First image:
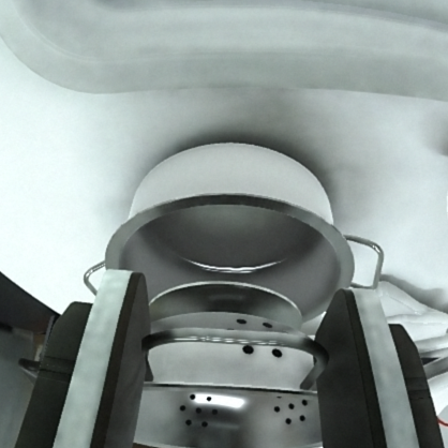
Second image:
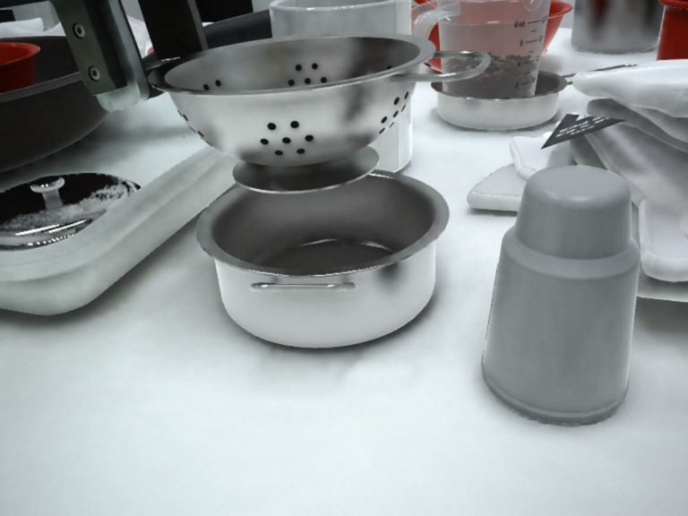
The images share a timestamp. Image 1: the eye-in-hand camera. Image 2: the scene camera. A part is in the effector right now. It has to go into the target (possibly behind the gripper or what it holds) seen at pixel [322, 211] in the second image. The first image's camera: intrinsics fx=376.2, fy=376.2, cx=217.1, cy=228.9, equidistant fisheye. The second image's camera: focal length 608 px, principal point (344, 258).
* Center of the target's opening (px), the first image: (228, 284)
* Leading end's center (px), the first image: (223, 324)
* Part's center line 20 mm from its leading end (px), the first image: (221, 375)
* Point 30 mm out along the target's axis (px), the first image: (225, 354)
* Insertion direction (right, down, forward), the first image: [0.05, -0.76, 0.64]
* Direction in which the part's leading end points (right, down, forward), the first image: [0.05, -0.75, 0.66]
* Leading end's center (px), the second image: (306, 165)
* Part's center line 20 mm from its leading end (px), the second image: (299, 113)
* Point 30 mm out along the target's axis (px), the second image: (316, 139)
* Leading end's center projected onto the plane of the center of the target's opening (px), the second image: (310, 212)
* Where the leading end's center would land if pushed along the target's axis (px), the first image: (225, 278)
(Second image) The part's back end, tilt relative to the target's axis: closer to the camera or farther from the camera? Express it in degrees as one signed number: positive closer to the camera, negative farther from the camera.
-0.5
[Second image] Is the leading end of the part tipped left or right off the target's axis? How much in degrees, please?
1.3° right
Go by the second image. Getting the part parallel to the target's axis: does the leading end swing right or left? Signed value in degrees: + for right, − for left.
-1.3
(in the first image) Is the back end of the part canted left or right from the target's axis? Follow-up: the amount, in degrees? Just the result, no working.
0.1° left
